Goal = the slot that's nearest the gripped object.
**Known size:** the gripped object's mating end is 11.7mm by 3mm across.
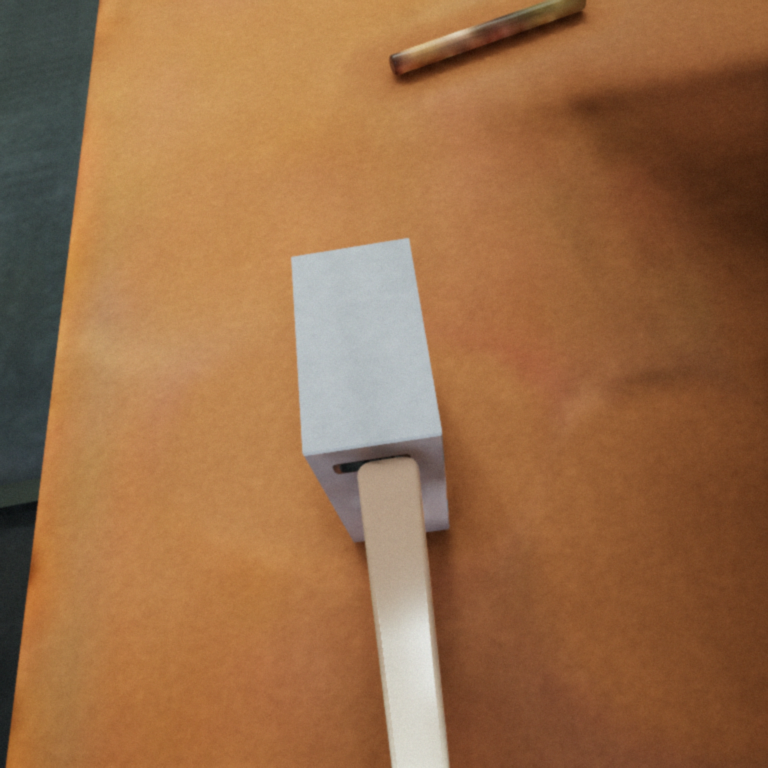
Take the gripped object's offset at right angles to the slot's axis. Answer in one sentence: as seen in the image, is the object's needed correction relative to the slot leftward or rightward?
Its needed correction is leftward.

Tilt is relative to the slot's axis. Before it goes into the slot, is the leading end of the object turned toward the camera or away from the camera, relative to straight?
away

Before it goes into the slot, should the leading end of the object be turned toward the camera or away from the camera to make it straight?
toward

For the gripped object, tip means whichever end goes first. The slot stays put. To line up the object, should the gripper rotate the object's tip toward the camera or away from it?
Rotate the tip 21° toward the camera.

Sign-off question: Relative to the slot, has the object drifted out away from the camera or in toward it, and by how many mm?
In toward the camera, 5 mm
